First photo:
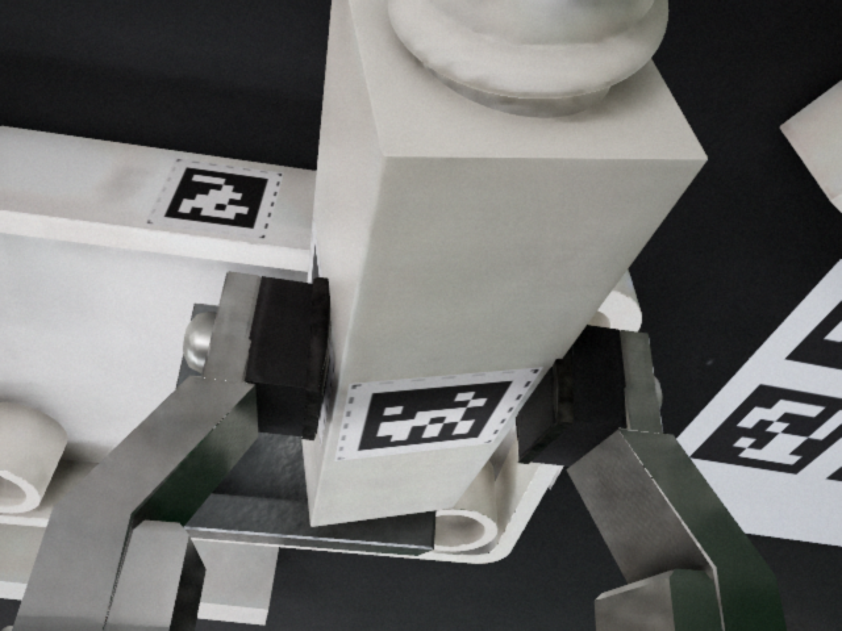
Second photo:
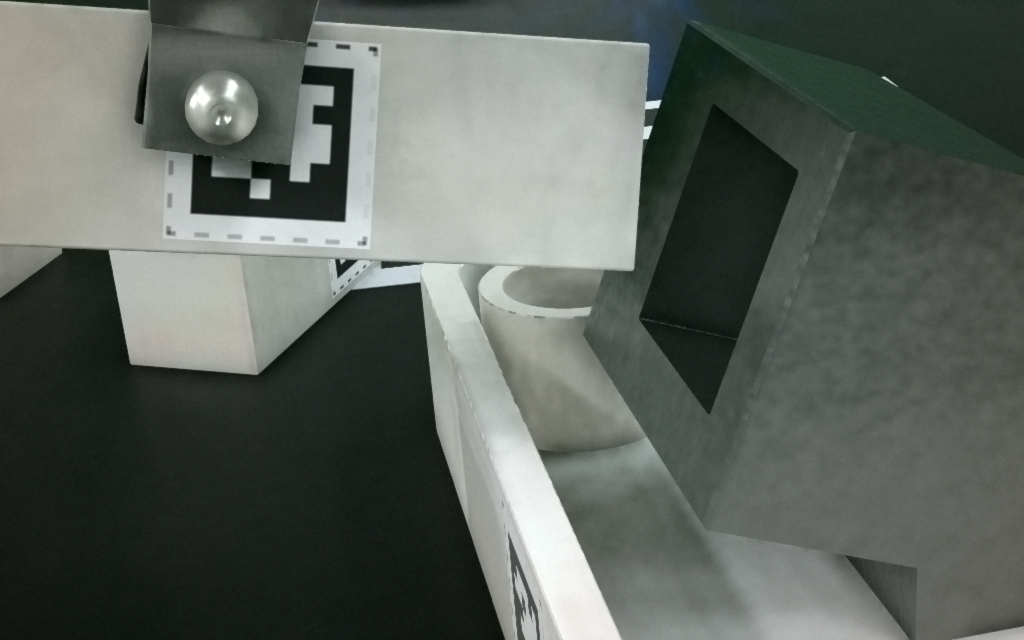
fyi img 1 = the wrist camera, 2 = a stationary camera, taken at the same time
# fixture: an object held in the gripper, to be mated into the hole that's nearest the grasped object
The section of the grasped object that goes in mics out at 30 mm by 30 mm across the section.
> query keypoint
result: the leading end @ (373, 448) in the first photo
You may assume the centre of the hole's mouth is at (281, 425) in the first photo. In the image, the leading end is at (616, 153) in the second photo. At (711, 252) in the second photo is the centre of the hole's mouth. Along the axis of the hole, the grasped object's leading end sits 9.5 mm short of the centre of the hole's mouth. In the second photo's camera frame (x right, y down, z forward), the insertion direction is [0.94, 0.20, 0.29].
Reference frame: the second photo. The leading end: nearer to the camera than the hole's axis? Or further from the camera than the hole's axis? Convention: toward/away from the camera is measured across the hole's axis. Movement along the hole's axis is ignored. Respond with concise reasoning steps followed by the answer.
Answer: The second photo: leading end at (616, 153), hole at (711, 252)
The first photo: leading end at (373, 448), hole at (281, 425)
Let g be the gap along the axis, d the offset away from the second photo's camera, and s the offset downward in the second photo
s ≈ -10.0 mm
In the second photo it looks 16.2 mm out along the axis: 0.92 g + 0.39 d + 0.01 s = 16.2
In the first photo it looks 17.2 mm across the axis (right is positive): 0.99 d + 0.17 s = 17.2
Solving: g = 9.6 mm, d = 19.1 mm
So: further

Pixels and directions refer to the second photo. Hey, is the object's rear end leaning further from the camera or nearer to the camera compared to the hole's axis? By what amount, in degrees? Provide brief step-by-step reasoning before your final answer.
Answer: If it were straight, the object would be seen about 71° from end-on
It's seen about 77° from end-on
Its rear end leans 77 - 71 = 6° further from the camera, so its leading end points nearer to the camera
So: further, 6°

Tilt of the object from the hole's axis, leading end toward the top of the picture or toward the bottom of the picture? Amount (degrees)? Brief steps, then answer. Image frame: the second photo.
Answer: Leading end at (616, 153)
50 mm back along its center line: (257, 134)
If it were straight, that would be at (268, 66)
The difference has a component of 68.6 px toward the bottom of the picture
At about 7.51 px/mm, that's 68.6 / 7.51 = 9.1 mm
Its rear end leans asin(9.1 / 50) = 10° that way, so its leading end points toward the top of the picture
So: up, 10°

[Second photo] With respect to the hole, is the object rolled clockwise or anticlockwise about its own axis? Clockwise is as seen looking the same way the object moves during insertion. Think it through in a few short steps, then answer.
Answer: Across its leading end, its midline runs from (608, 259) to (623, 45)
Matched to the hole, that would run from (603, 253) to (628, 48)
So it's rolled about 13° anticlockwise
So: anticlockwise

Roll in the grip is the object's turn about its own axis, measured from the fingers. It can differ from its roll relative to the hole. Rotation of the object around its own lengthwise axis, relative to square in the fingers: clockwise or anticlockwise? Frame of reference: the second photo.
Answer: anticlockwise

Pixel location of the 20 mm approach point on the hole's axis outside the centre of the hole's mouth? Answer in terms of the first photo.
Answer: (275, 402)

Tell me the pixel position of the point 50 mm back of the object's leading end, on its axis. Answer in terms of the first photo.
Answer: (416, 324)

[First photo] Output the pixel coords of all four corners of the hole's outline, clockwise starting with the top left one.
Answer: (222, 350), (360, 364), (345, 505), (194, 492)

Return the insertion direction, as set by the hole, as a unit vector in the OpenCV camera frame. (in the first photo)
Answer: [-0.13, 0.38, 0.92]

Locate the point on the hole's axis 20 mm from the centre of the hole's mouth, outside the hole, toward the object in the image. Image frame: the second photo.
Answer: (570, 219)

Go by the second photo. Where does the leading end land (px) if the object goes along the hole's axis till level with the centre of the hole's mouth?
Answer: (677, 168)

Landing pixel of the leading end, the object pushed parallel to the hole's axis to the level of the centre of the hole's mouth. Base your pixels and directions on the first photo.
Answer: (370, 456)

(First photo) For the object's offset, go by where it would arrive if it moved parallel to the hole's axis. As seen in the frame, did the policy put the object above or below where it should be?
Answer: Below

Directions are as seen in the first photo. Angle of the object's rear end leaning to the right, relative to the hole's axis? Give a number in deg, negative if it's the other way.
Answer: 4

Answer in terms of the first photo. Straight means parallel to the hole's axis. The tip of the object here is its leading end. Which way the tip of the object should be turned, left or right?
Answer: It should be turned to the right.
